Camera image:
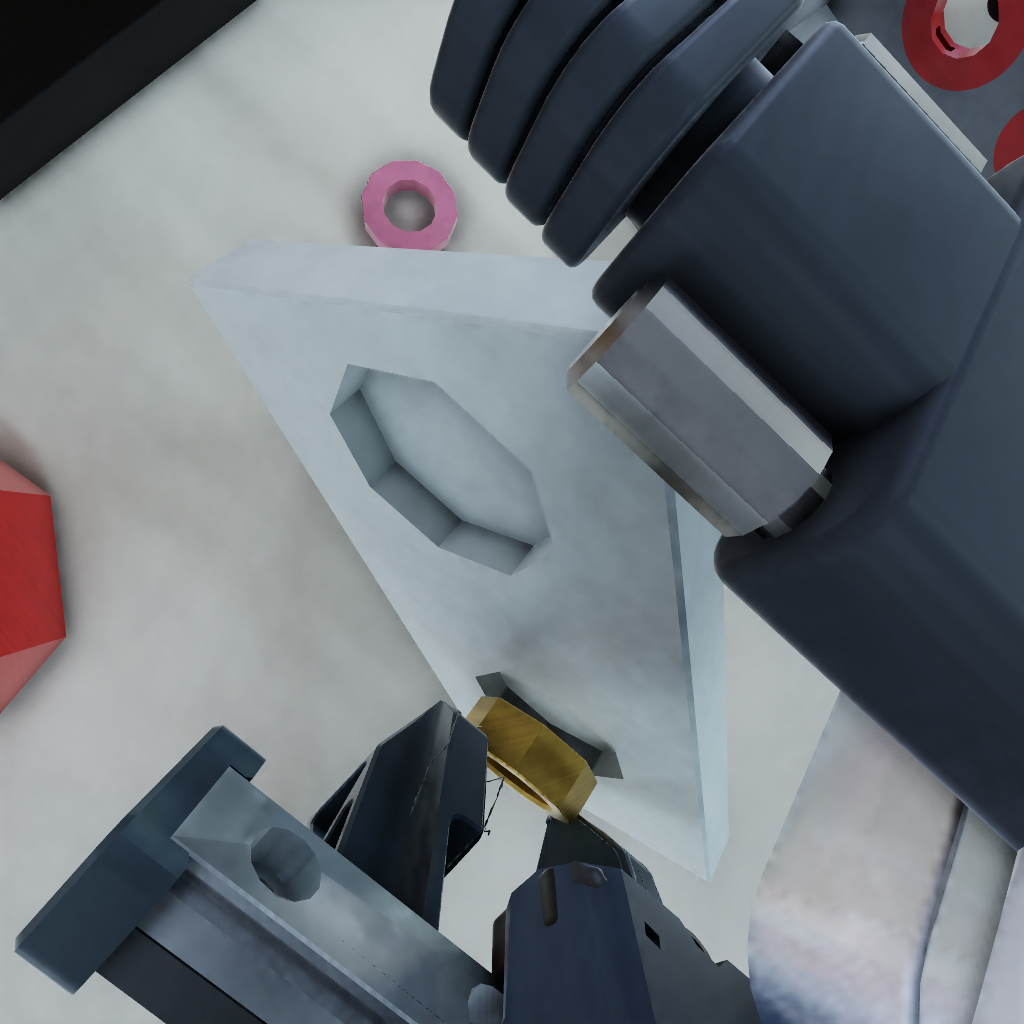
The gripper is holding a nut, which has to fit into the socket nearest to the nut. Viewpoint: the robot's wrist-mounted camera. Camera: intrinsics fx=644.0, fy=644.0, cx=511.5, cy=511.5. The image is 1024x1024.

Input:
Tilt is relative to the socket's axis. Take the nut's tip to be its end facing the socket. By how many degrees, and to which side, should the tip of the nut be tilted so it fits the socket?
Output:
1.7° to the left

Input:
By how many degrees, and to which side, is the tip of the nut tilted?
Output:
1.7° to the right

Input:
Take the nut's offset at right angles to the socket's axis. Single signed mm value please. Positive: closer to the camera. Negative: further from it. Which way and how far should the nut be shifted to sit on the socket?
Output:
4.5

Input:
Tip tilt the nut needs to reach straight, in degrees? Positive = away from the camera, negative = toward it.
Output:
+4.6°

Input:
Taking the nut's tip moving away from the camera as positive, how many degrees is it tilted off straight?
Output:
-4.6°
